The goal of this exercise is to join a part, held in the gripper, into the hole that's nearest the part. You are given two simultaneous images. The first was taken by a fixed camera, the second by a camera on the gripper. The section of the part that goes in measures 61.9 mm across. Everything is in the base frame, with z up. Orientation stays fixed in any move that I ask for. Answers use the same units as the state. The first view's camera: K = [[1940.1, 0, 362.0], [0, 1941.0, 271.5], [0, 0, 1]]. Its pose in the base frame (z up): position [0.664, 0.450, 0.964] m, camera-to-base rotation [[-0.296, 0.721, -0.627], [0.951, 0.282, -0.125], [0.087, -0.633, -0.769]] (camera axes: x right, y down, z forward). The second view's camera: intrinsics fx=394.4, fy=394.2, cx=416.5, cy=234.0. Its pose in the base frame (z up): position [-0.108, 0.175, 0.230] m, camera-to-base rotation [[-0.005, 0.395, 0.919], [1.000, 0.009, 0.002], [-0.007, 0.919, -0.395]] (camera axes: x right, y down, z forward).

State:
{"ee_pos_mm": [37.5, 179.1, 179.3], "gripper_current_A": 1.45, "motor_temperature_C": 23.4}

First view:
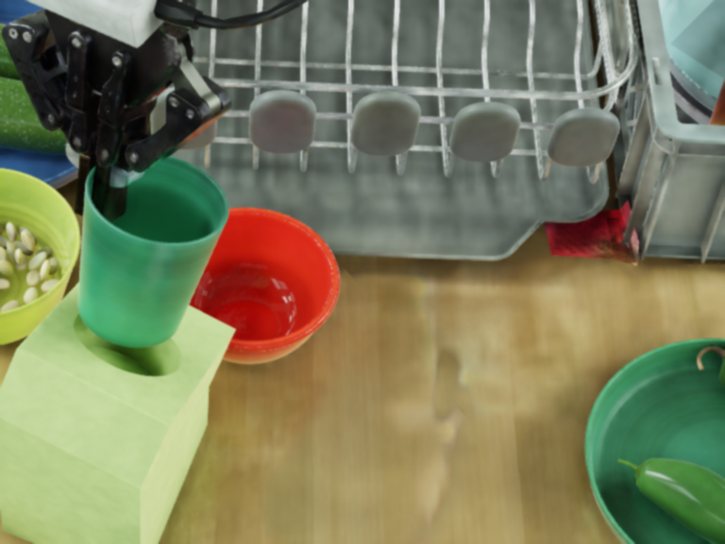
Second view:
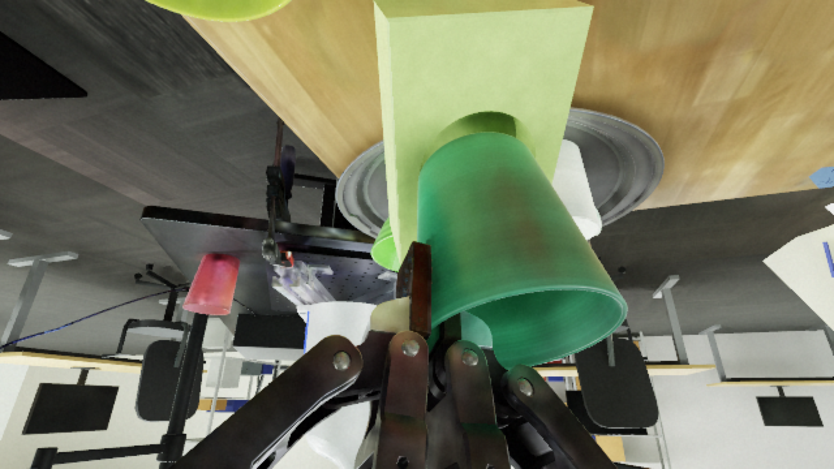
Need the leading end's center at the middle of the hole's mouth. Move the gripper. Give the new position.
[47.8, 183.0, 169.2]
